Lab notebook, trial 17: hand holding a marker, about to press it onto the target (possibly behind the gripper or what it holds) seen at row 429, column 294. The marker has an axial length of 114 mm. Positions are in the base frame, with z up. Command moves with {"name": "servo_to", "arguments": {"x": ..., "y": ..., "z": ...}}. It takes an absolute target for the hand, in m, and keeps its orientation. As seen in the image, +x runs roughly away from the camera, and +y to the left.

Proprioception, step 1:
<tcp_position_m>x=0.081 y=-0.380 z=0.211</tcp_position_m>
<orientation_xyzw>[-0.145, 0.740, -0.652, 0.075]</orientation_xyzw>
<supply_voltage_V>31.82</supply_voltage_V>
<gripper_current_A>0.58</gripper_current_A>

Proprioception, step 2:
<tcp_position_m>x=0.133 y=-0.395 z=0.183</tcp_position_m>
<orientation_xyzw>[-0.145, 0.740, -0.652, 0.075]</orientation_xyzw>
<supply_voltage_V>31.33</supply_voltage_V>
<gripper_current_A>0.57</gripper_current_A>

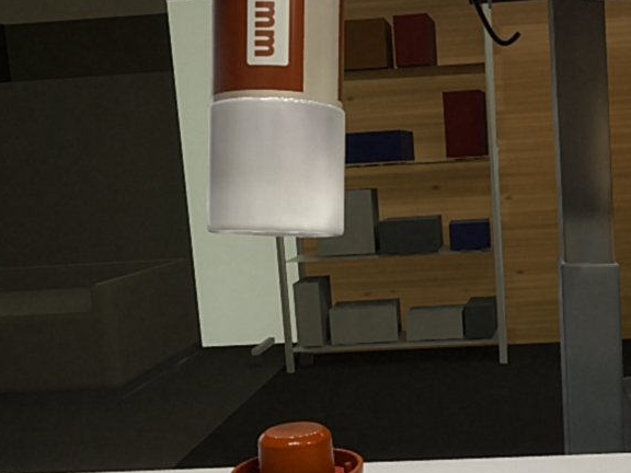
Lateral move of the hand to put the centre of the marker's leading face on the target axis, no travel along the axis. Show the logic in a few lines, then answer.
Now at x=0.133 y=-0.395 z=0.183
Move by x=0.004 y=0.000 z=0.000
x: 0.133 + 0.004 = 0.137
y: -0.395 + 0.000 = -0.395
z: 0.183 + 0.000 = 0.183
Answer: {"name": "servo_to", "arguments": {"x": 0.137, "y": -0.395, "z": 0.183}}

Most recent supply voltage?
31.33 V
